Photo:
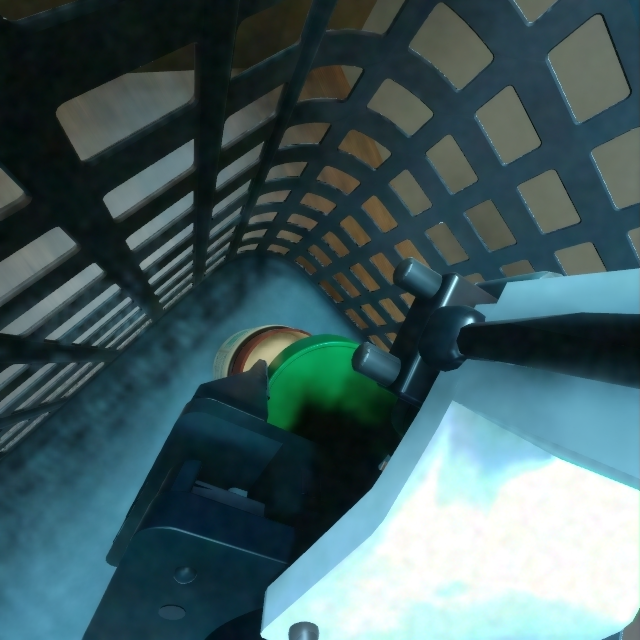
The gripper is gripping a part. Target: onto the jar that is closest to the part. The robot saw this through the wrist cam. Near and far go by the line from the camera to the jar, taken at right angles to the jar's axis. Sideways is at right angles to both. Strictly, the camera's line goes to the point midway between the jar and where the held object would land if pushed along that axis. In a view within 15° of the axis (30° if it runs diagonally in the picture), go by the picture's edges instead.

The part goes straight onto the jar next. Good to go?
Not yet. Tilt the part's back end 14° up in the image and 12° farther from the camera, pivoting on its leading end. Shift the part 4.5 mm up in the image and 9.3 mm closer to the camera. Then slide it straight on.
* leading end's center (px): [324, 399]
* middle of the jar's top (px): [290, 378]
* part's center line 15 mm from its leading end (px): [331, 410]
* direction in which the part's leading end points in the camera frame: [-0.20, -0.07, 0.98]
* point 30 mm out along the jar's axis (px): [312, 385]
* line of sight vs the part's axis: 23°
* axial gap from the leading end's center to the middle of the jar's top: 28.4 mm
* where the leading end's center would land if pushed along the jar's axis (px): [301, 390]
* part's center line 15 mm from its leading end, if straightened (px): [339, 405]
